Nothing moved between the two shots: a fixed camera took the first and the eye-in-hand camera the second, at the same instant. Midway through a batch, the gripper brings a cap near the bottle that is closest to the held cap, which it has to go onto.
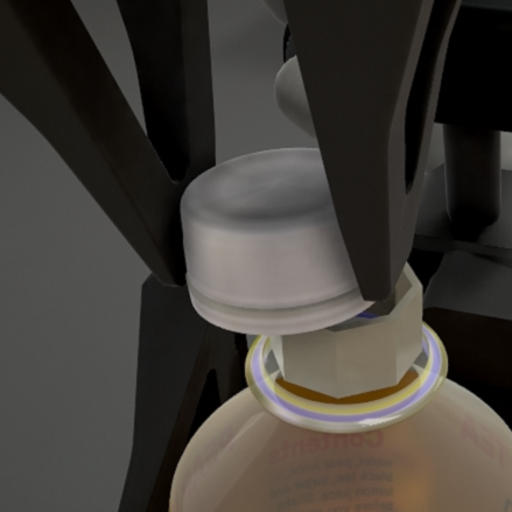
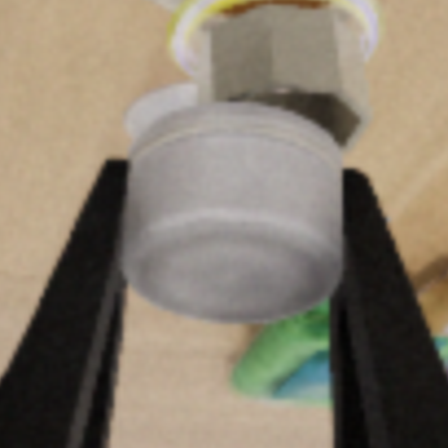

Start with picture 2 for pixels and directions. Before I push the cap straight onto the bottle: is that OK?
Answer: No. Tilt the cap's tail end 4° to the right and 5° away from the viewer, pivoting on its leading end. Move the cap 7.2 mm to the right and 4.3 mm toward the viewer. Then slide it straight on.
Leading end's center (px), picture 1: [290, 281]
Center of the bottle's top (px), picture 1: [343, 283]
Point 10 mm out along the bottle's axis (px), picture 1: [341, 228]
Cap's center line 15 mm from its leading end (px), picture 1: [278, 190]
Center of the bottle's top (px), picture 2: [284, 129]
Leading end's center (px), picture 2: [235, 166]
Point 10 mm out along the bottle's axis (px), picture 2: [291, 198]
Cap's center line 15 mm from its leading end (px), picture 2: [231, 270]
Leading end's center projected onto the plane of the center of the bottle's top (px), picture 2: [234, 148]
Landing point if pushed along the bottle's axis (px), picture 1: [291, 295]
